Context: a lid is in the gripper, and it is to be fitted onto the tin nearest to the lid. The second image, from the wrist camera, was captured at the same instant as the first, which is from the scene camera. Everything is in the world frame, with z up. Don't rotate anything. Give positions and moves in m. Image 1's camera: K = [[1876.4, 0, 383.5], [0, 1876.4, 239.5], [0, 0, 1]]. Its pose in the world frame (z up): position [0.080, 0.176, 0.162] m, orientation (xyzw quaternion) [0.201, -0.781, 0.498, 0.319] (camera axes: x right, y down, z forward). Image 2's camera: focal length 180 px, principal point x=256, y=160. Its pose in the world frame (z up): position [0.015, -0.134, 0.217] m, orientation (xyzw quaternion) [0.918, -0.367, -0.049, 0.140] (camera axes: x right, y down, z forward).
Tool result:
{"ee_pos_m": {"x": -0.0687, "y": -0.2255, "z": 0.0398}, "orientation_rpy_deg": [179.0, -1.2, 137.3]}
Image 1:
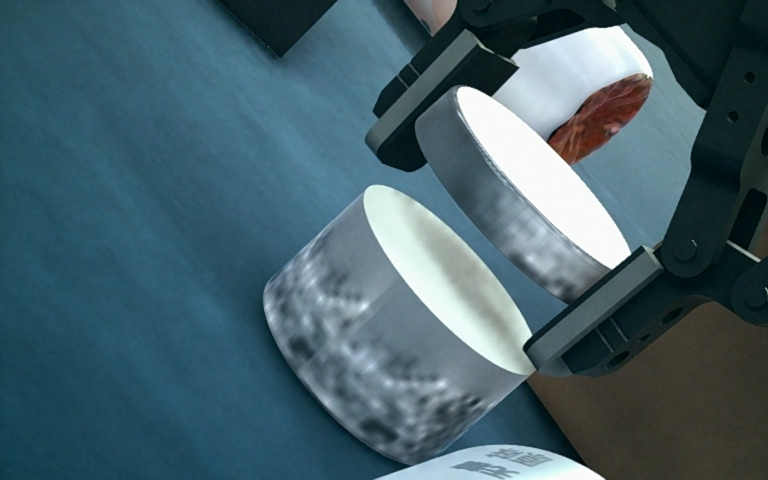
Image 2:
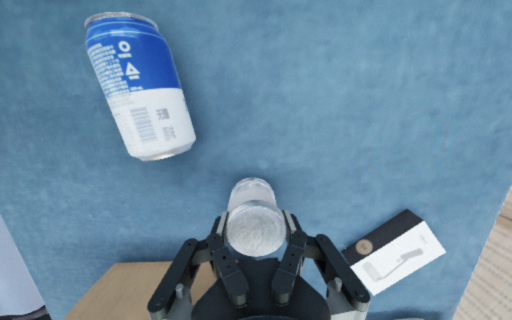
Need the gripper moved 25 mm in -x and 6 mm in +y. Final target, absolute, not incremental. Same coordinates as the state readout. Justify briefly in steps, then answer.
Now at {"x": -0.0687, "y": -0.2255, "z": 0.0398}
Move by {"x": -0.0250, "y": 0.0060, "z": 0.0000}
x: -0.0687 - 0.0250 = -0.0937
y: -0.2255 + 0.0060 = -0.2195
z: 0.0398 + 0.0000 = 0.0398
Answer: {"x": -0.0937, "y": -0.2195, "z": 0.0398}

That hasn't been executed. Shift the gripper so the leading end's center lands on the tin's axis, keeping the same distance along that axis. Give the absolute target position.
{"x": -0.0693, "y": -0.2201, "z": 0.0398}
